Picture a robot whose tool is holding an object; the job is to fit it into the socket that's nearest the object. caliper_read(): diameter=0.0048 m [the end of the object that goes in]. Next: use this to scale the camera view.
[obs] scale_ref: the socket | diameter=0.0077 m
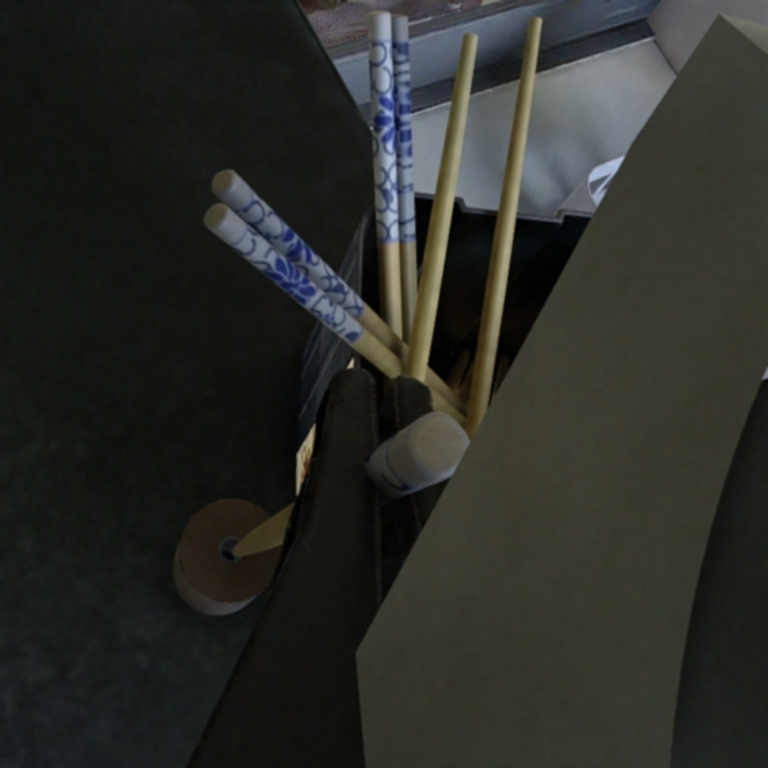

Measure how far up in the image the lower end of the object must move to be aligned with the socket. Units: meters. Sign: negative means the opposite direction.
0.001
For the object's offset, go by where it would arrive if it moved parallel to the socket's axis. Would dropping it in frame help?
No
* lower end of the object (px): (237, 551)
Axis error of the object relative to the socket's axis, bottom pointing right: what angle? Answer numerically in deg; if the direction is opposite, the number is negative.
1
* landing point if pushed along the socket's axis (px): (236, 552)
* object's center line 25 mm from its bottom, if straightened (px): (245, 539)
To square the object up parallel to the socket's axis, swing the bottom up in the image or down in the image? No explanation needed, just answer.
down
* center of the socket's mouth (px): (231, 549)
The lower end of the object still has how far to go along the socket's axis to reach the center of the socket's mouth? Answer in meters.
Can't tell exactly when looking along the axis: probably 0.000 to 0.011 m. A side view would settle it.
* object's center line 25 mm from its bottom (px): (243, 547)
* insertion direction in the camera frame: [-0.26, 0.32, 0.91]
